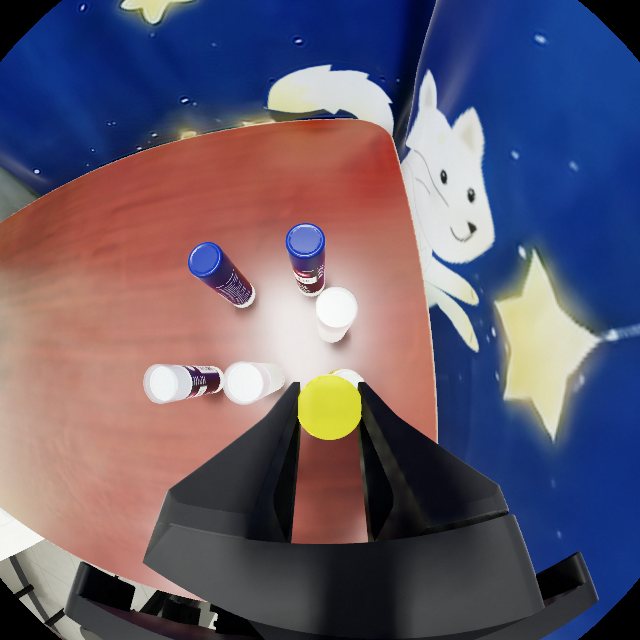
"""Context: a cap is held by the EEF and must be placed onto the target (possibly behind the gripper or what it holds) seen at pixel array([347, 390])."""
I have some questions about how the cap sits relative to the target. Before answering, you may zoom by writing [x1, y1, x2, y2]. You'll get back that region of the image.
[260, 320, 390, 450]
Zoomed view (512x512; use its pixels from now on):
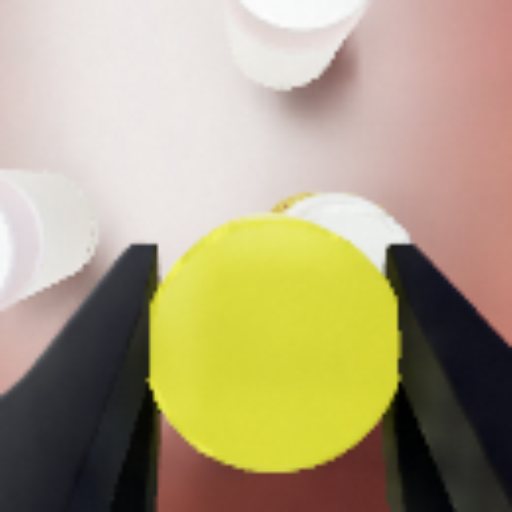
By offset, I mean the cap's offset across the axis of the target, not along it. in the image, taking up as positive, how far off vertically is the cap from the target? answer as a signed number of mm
-2.0 mm
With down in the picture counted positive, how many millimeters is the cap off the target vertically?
2.0 mm
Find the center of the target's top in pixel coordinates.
(344, 278)
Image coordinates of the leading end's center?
(269, 318)
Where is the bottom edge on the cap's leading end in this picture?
(269, 422)
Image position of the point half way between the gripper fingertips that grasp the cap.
(271, 285)
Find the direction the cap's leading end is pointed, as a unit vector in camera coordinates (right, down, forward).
[0.01, 0.17, 0.99]
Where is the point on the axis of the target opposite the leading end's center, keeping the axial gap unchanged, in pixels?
(368, 300)
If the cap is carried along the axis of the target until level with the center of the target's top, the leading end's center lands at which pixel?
(265, 292)
